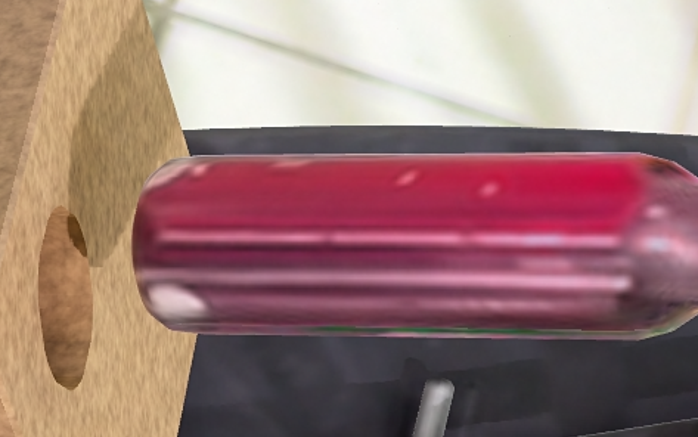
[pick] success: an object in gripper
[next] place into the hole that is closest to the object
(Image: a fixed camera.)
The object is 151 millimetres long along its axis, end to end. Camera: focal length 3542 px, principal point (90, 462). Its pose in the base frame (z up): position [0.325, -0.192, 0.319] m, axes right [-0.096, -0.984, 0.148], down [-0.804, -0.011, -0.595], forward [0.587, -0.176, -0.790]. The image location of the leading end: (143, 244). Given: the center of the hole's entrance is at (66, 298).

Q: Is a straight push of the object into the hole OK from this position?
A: Not yet. Tilt the object's tail end 3° toward the top of the picture and 5° away from the viewer, pivoting on its leading end. Move the object 4.8 mm toward the bottom of the picture and 1.2 mm away from the viewer. Then push it straight in.
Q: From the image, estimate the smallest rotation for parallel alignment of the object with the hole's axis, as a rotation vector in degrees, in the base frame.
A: [3, 1, 5]
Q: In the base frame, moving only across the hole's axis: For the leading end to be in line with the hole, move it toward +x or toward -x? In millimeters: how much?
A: -x, 3.0 mm
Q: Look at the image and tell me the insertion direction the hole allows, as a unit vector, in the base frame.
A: [0.24, 0.89, -0.38]
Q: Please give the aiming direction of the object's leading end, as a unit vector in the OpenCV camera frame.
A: [-0.93, -0.03, 0.37]
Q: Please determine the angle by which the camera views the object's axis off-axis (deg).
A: 69°
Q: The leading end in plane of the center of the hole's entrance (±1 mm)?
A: No
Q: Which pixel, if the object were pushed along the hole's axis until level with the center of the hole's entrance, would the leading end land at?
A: (60, 247)
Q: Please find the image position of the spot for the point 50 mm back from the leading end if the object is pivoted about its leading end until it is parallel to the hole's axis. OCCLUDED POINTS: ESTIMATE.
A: (674, 222)
